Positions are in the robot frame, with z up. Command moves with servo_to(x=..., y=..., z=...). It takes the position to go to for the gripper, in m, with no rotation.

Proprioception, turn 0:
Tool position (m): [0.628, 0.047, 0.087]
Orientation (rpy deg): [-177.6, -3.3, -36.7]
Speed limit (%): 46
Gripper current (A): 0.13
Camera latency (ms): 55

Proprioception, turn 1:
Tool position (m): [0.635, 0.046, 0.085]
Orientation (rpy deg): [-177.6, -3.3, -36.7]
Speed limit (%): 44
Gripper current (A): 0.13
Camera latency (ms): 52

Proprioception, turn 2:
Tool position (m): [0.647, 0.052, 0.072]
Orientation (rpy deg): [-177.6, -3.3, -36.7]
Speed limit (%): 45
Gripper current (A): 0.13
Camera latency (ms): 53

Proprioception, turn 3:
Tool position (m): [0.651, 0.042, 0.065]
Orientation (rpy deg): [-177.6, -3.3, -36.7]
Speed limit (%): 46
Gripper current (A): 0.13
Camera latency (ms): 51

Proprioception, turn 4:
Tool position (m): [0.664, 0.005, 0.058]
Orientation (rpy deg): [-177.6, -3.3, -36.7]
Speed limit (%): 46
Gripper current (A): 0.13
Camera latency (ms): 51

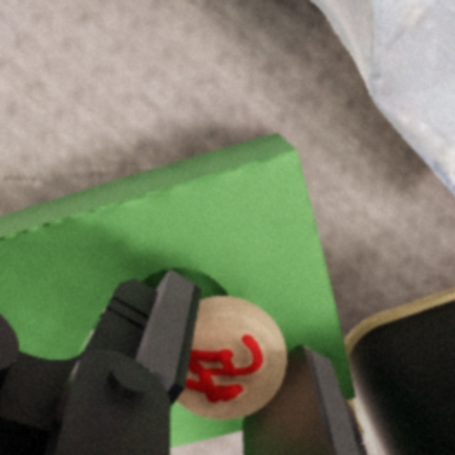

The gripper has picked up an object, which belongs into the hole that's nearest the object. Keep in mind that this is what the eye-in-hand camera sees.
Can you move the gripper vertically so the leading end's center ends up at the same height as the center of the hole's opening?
servo_to(x=0.664, y=0.005, z=0.040)
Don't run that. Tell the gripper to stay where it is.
servo_to(x=0.664, y=0.005, z=0.058)
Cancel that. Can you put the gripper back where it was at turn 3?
servo_to(x=0.651, y=0.042, z=0.065)
